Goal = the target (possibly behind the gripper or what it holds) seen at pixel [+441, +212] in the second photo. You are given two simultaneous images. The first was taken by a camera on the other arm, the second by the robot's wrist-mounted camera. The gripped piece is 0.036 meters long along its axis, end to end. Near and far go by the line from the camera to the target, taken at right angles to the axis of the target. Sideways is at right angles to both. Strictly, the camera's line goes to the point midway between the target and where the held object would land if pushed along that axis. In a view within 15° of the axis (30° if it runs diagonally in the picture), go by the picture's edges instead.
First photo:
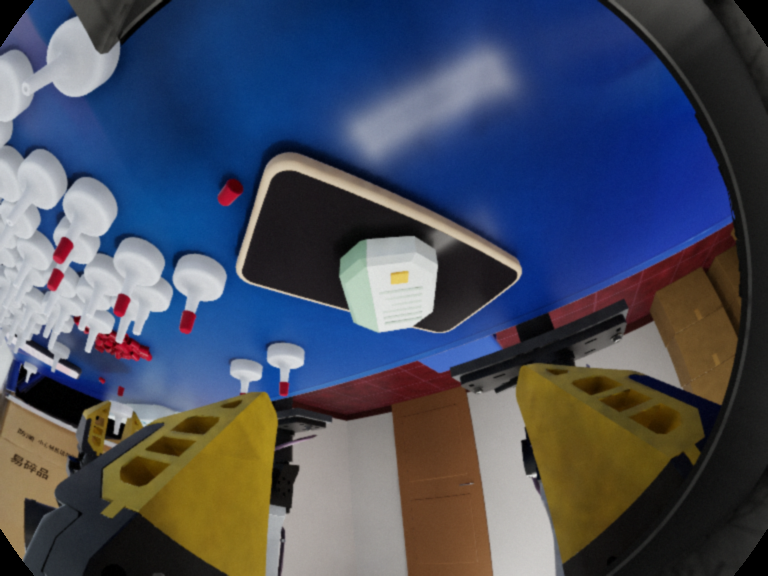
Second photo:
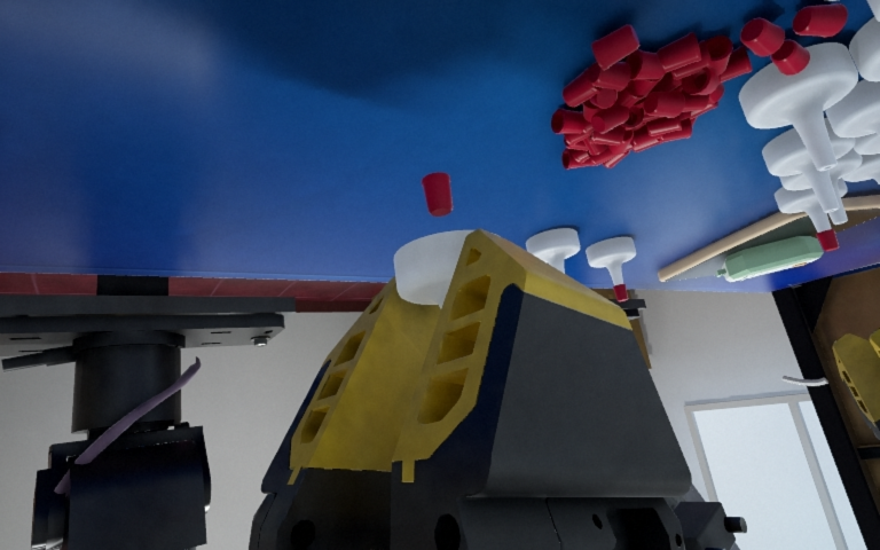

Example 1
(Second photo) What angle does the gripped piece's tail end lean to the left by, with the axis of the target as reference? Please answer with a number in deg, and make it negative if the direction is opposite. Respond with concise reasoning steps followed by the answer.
Leading end at (449, 252)
10 mm back along its center line: (454, 285)
If it were straight, that would be at (454, 285)
The difference has a component of 0.5 px to the left
At about 3.55 px/mm, that's 0.5 / 3.55 = 0.1 mm
Its tail end leans asin(0.1 / 10) = 1° that way, so its leading end points to the right
Answer: 1

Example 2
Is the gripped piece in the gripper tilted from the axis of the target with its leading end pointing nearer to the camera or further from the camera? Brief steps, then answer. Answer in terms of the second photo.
Leading end at (449, 252)
10 mm back along its center line: (454, 285)
If it were straight, that would be at (454, 285)
The difference has a component of 0.2 px nearer to the camera
At about 0.87 px/mm, that's 0.2 / 0.87 = 0.2 mm
Its tail end leans asin(0.2 / 10) = 1° that way, so its leading end points further from the camera
Answer: further

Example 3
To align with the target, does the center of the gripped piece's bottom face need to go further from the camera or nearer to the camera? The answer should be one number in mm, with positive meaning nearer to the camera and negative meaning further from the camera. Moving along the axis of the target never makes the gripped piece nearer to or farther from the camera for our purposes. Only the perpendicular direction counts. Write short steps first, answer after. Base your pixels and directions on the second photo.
The second photo: leading end at (449, 252), target at (441, 212)
The first photo: leading end at (121, 405), target at (119, 395)
Let g be the gap along the axis, d the offset away from the second photo's camera, and s the offset to the right in the second photo
s ≈ 0.5 mm
In the second photo it looks 11.6 mm out along the axis: 0.92 g + 0.39 d = 11.6
In the first photo it looks 3.7 mm across the axis (right is positive): 0.88 d - 0.47 s = 3.7
Solving: g = 10.7 mm, d = 4.5 mm
Answer: 4.5
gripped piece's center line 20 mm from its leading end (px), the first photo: (117, 421)
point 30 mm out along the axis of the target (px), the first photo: (115, 419)
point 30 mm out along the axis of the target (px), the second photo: (457, 315)
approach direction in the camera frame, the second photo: [-0.15, -0.95, 0.27]
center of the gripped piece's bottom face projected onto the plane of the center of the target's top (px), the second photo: (443, 218)
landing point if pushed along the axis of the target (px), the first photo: (122, 396)

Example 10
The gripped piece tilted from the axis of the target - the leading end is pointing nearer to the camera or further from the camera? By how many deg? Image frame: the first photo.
1° nearer

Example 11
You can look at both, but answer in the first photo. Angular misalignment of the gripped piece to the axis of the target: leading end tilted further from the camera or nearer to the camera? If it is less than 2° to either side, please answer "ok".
ok
